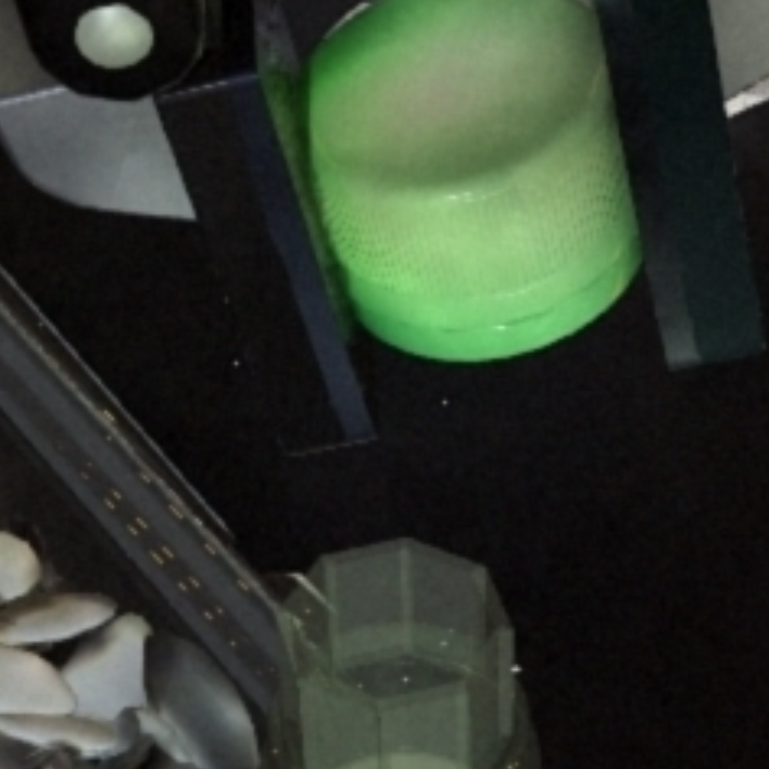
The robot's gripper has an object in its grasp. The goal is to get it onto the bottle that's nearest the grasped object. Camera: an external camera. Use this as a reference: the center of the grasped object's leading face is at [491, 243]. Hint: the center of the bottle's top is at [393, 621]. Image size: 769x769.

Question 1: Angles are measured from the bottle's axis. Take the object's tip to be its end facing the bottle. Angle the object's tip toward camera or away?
toward
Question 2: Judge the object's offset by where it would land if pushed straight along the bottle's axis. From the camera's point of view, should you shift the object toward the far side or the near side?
The near side
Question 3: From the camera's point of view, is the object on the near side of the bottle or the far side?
The far side.
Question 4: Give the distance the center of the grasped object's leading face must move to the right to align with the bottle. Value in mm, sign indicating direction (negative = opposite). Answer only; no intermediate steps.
-9
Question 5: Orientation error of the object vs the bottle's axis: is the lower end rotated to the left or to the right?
Right
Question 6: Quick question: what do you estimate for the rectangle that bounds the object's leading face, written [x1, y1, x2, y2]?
[338, 133, 649, 362]
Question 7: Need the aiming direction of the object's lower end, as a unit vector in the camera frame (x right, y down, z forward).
[0.25, 0.64, 0.73]
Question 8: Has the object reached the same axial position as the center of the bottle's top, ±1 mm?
No
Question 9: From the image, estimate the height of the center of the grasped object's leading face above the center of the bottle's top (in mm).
36
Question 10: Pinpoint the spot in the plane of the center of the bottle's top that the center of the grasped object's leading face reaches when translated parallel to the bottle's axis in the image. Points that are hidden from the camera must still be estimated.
[493, 563]
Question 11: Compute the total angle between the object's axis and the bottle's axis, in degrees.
12.2
